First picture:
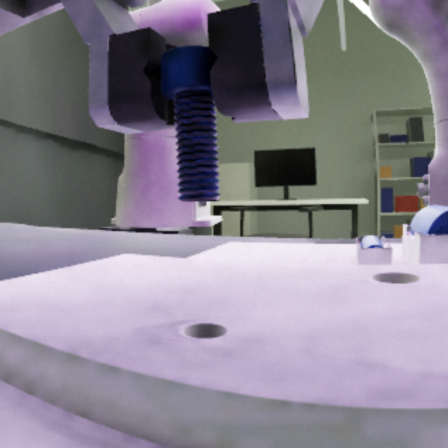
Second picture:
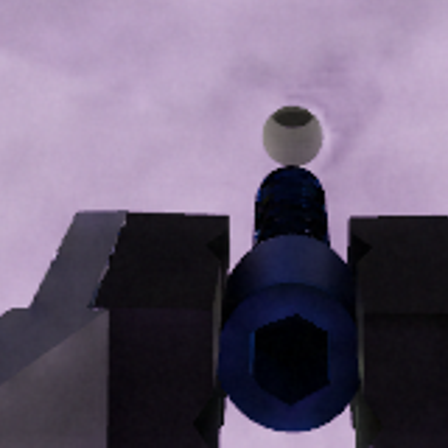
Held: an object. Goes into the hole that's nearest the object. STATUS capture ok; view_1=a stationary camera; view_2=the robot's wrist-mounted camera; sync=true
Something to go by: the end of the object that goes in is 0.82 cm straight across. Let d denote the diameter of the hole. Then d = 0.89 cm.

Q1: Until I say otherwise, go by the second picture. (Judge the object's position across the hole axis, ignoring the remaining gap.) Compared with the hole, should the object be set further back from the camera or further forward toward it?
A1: Further back
